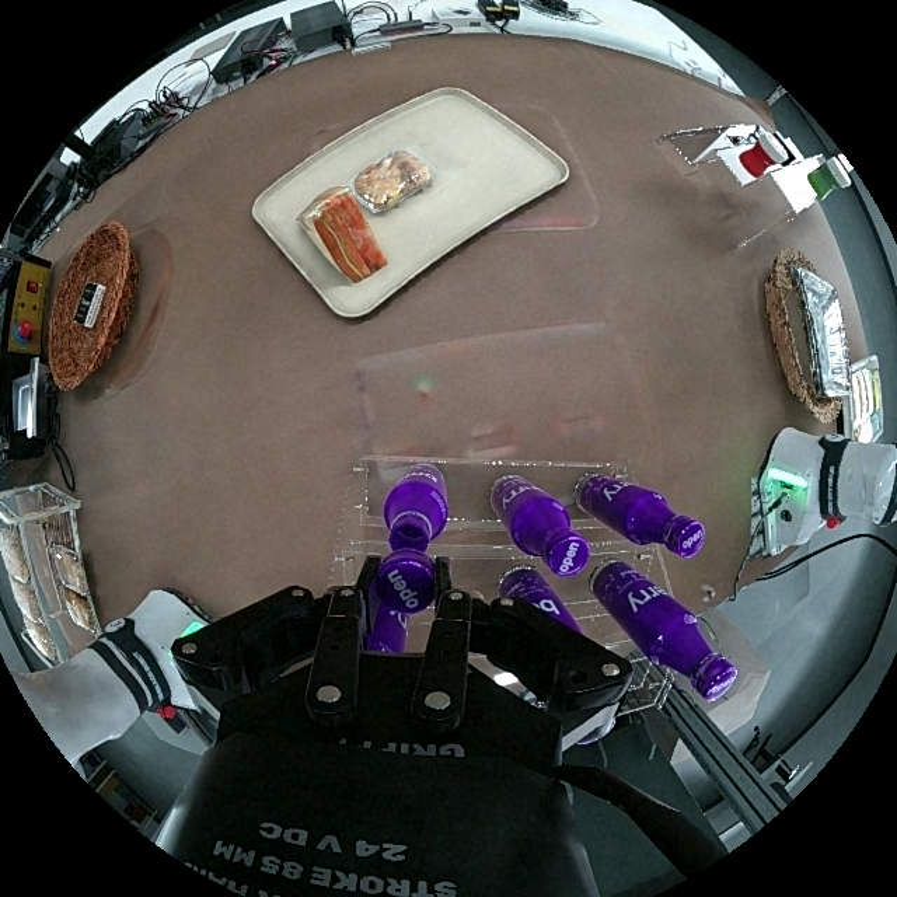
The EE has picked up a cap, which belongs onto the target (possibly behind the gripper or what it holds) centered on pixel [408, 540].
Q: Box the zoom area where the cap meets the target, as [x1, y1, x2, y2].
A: [310, 490, 460, 640]
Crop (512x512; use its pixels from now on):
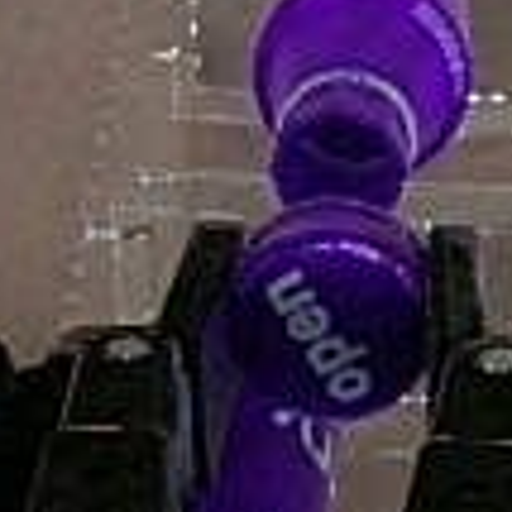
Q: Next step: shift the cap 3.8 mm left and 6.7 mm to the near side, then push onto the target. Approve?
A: Not yet. Swing the cap's rear end 7 degrees to the far side, pivoting on its leading end. Then make that move, and push it straight on.
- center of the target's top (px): (338, 172)
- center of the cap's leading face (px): (336, 292)
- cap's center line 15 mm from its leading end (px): (328, 327)
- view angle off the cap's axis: 19 degrees
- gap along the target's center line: 32.2 mm
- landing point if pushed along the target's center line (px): (352, 211)
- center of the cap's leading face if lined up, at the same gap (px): (319, 246)
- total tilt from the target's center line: 7 degrees
